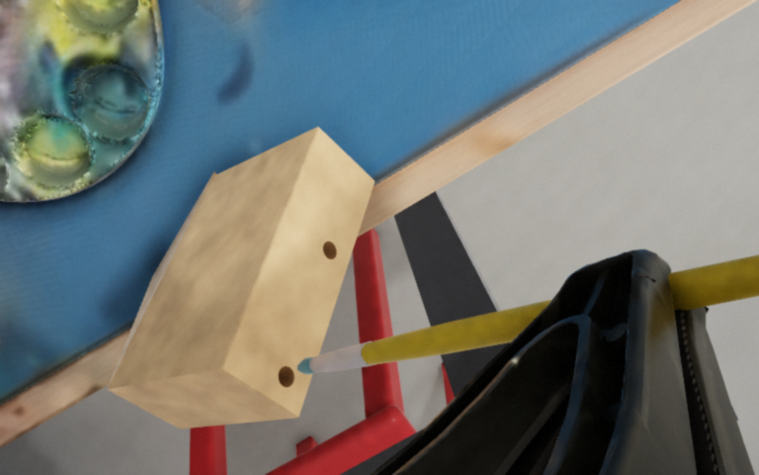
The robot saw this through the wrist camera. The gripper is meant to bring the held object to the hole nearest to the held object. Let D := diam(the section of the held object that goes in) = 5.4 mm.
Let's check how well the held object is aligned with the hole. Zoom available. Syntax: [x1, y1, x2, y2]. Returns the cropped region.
[230, 240, 440, 450]
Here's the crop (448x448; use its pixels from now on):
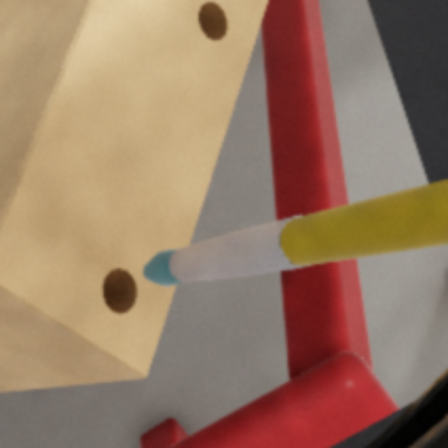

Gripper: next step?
Swing the held object's rear end 20 deg away from the camera, pivoting on its leading end. Shift the held object 1.9 mm down in the image and 4.4 mm away from the camera. Then guide it straight in.
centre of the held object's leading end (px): x=149, y=271
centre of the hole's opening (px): x=119, y=291
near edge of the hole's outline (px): x=102, y=293
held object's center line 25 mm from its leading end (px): x=228, y=255
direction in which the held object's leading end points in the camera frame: [-0.46, 0.23, 0.86]
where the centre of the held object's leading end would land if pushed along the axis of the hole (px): x=93, y=280
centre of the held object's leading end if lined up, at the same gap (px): x=175, y=282
